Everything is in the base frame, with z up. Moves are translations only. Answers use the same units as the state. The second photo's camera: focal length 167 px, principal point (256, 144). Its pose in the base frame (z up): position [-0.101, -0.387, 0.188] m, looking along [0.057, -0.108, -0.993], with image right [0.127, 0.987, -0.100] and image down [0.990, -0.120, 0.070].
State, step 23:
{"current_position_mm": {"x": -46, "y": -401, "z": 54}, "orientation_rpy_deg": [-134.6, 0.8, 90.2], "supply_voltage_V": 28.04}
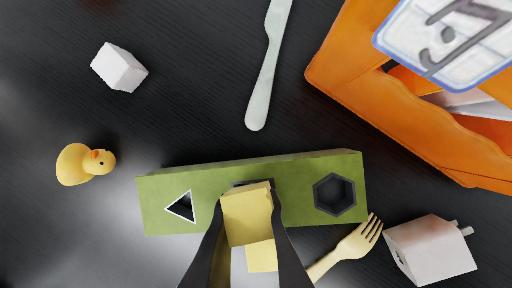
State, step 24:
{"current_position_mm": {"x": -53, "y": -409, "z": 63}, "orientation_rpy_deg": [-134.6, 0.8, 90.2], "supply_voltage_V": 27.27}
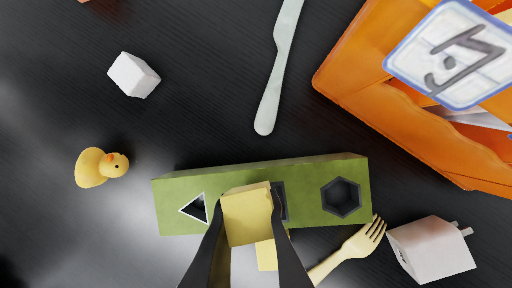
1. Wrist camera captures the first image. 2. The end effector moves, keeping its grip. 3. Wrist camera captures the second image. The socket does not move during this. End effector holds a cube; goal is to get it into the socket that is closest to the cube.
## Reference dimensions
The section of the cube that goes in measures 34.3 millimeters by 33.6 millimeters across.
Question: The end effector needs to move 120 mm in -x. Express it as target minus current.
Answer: {"x": -120, "y": 0, "z": 0}
